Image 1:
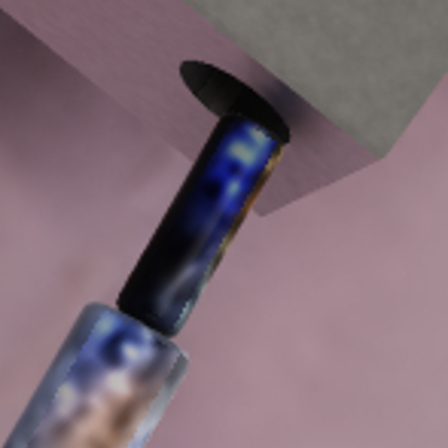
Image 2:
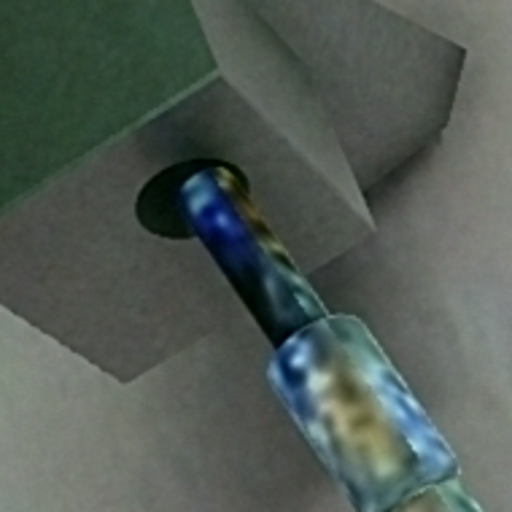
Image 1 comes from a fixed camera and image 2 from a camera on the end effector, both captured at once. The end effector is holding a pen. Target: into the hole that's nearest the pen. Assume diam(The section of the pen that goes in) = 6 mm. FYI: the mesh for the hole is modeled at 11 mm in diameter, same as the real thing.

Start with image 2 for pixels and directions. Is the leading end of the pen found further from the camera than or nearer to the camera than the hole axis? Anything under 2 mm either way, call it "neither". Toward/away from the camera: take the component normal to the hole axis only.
nearer

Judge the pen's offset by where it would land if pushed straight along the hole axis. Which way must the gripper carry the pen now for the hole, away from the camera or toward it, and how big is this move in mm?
Away from the camera, 3.2 mm.

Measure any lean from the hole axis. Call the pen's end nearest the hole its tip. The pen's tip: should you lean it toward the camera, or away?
away

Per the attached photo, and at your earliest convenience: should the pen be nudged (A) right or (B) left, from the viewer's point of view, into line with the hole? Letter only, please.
B

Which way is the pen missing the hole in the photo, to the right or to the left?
It's missing it to the right.
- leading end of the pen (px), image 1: (257, 124)
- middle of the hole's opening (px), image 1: (234, 103)
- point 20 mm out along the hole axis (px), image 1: (99, 289)
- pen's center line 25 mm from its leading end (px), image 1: (107, 387)
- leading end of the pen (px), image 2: (200, 184)
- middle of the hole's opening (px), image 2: (193, 199)
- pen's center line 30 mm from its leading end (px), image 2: (374, 438)
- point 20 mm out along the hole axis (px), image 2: (258, 367)
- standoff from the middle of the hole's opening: 0.0011 m
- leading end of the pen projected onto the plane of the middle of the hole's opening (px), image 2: (197, 174)
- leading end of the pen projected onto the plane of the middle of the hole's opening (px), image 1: (265, 114)
